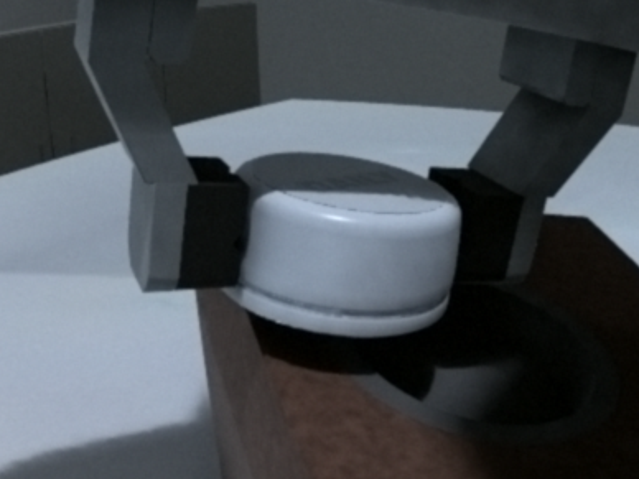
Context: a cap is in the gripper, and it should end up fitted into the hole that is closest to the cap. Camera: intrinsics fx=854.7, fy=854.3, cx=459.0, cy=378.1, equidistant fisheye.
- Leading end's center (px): (331, 284)
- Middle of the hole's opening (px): (474, 342)
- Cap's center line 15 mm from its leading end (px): (345, 202)
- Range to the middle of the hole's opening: 15.2 cm
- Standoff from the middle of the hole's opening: 5.4 mm
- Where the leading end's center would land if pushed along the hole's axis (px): (325, 311)
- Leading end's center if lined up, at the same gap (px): (482, 316)
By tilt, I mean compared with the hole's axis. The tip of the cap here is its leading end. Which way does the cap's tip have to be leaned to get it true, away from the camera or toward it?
Away
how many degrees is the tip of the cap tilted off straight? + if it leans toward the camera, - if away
+7°
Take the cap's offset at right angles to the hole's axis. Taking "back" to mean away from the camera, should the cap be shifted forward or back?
back
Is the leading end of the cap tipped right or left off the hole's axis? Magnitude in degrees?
Right, 3°
